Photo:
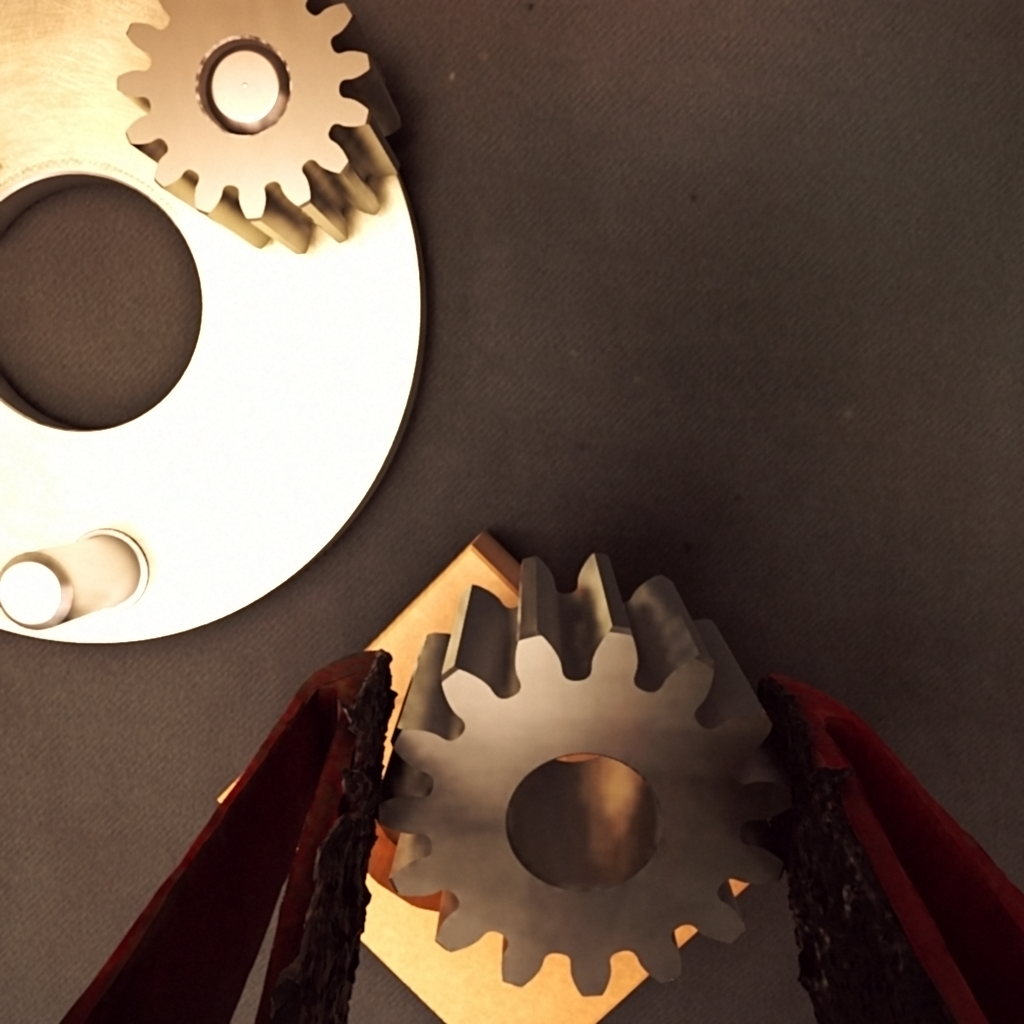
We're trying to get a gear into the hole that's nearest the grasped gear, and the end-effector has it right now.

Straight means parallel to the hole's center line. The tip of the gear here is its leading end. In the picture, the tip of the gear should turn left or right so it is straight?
right
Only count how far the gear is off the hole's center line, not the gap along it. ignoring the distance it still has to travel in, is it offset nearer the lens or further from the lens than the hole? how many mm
nearer the lens, 32.3 mm
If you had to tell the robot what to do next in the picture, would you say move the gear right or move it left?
I'd say move it left.
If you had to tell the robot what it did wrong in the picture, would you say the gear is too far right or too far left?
I'd say it's too far right.
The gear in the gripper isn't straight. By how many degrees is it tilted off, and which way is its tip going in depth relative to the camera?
9°, tip toward the camera
